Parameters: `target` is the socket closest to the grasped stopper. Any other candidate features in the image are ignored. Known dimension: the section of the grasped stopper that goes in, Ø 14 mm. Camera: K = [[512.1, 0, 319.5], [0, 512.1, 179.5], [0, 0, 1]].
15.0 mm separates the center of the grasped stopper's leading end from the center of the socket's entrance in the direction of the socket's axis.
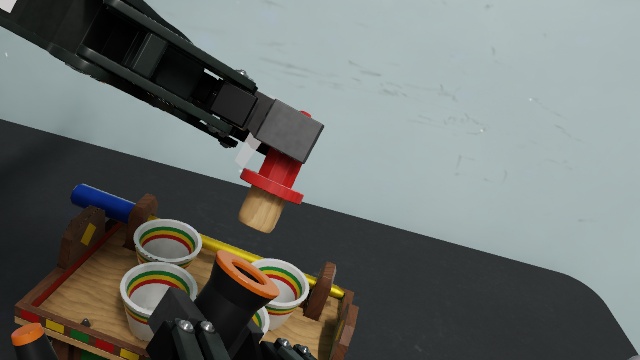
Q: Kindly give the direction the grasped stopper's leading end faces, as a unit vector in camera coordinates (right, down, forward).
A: [-0.42, 0.91, -0.01]
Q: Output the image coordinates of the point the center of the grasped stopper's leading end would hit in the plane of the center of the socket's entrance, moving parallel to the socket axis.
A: (230, 260)
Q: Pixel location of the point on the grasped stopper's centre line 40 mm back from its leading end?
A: (299, 126)
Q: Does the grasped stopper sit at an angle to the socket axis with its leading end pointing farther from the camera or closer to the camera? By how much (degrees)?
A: Closer, 1 degree
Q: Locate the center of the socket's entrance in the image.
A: (249, 272)
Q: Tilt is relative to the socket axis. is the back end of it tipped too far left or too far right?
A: left
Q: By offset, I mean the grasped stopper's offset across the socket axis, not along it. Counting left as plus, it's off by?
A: 8.1 mm
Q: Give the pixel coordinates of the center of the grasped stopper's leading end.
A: (253, 226)
